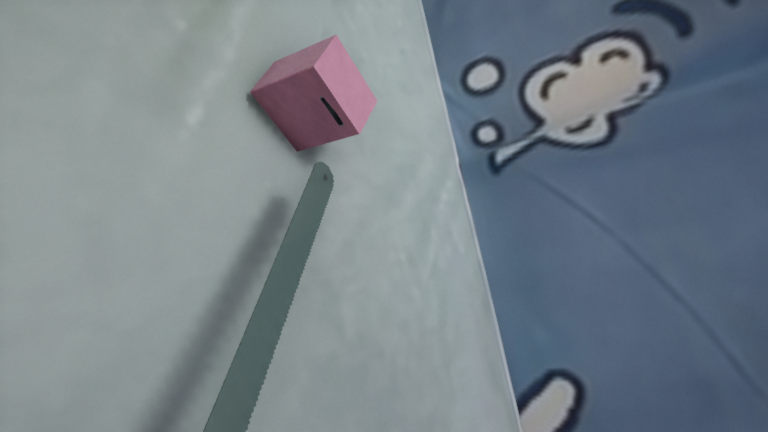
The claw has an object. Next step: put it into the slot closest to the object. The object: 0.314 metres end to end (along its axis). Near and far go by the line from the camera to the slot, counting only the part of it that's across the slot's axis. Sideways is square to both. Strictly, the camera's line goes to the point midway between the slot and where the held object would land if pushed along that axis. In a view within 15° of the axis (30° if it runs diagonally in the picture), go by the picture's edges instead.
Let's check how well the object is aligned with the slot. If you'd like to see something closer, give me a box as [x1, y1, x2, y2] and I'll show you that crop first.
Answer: [240, 80, 410, 250]
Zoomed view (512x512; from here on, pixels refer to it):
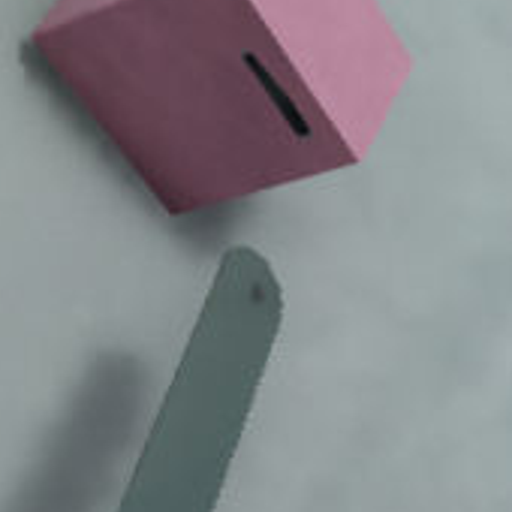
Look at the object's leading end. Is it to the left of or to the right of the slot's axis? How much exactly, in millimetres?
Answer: right, 9 mm
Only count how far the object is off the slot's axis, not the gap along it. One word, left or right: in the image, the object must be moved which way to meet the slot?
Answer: left
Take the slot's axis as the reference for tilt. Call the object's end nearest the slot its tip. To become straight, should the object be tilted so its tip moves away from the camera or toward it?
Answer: It should be tilted so its tip moves toward the camera.
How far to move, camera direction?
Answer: 6 mm toward the camera.
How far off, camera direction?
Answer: 6 mm too far from the camera.
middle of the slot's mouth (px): (278, 94)
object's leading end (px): (264, 261)
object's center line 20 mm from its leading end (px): (222, 372)
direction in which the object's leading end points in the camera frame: [0.17, -0.70, 0.69]
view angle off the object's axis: 43°
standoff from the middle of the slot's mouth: 20 mm
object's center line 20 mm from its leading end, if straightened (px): (201, 376)
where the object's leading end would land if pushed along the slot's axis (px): (321, 160)
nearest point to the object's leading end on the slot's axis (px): (217, 194)
